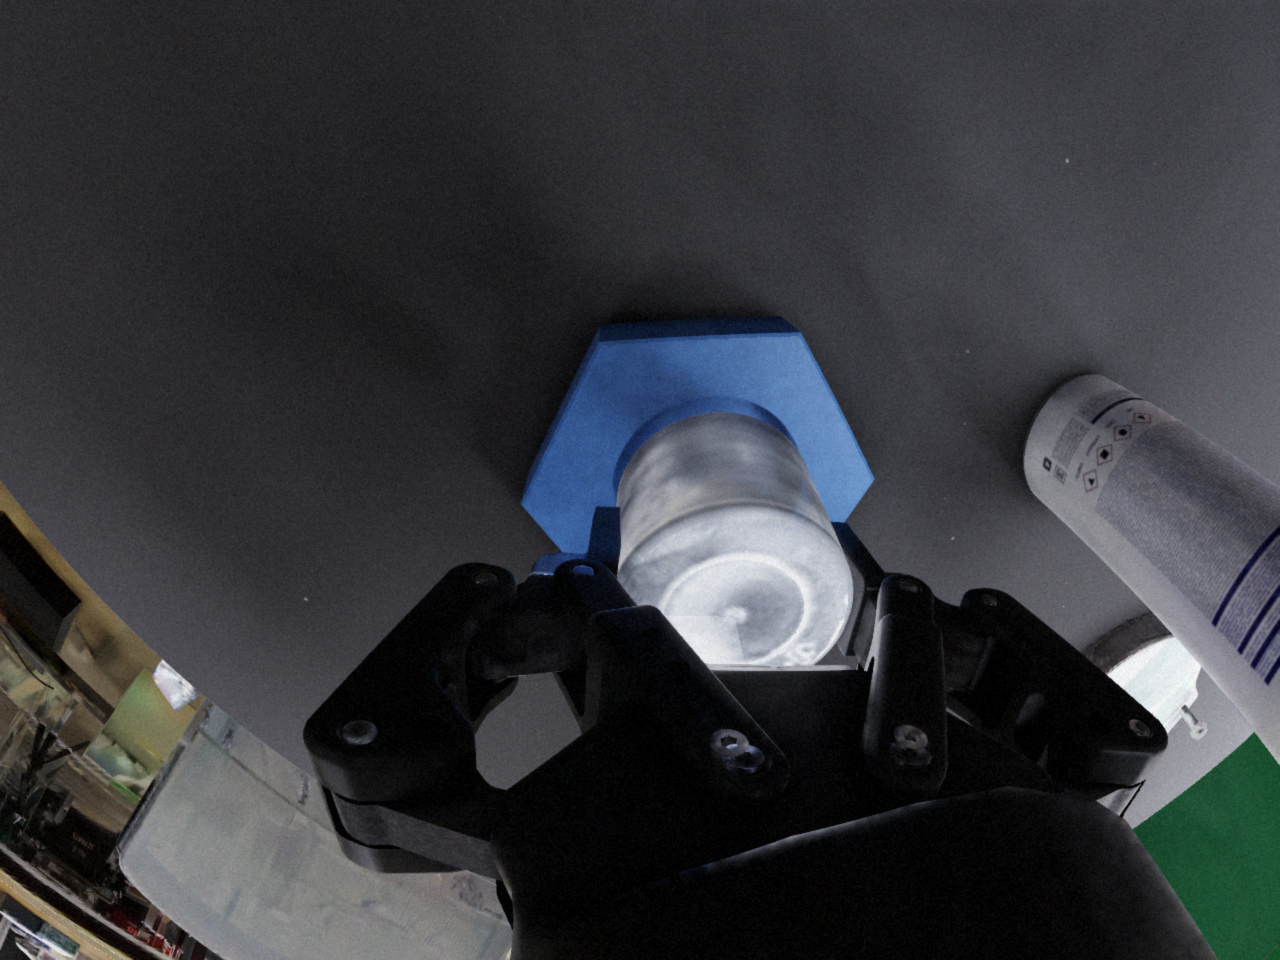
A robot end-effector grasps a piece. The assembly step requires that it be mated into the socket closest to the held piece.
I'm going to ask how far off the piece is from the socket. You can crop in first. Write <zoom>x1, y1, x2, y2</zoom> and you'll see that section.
<zoom>480, 250, 850, 620</zoom>
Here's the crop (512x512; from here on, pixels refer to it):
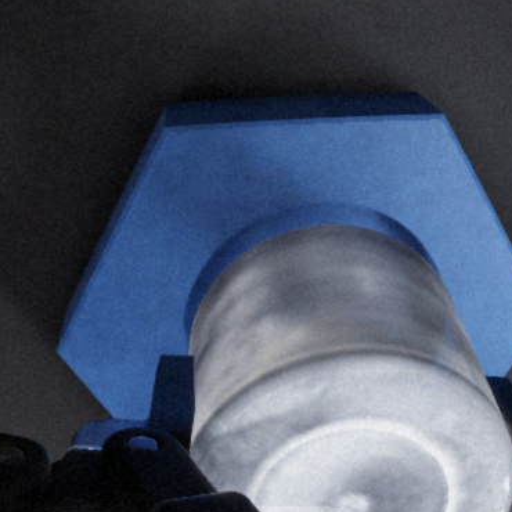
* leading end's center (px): (317, 357)
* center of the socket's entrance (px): (309, 335)
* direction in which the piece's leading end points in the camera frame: [0.01, -0.49, 0.87]
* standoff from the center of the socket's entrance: 9.9 mm
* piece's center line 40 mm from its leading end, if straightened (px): (349, 471)
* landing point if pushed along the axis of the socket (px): (311, 335)
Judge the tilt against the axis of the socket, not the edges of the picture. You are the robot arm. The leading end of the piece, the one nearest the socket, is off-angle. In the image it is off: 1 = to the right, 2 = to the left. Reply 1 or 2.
1
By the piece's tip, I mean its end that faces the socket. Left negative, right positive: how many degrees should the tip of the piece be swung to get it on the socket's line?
-4°
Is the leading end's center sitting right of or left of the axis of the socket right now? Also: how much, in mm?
right, 0.4 mm
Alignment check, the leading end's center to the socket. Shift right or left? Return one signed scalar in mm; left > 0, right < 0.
0.4
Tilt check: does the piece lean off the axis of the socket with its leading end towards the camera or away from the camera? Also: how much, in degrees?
0 degrees
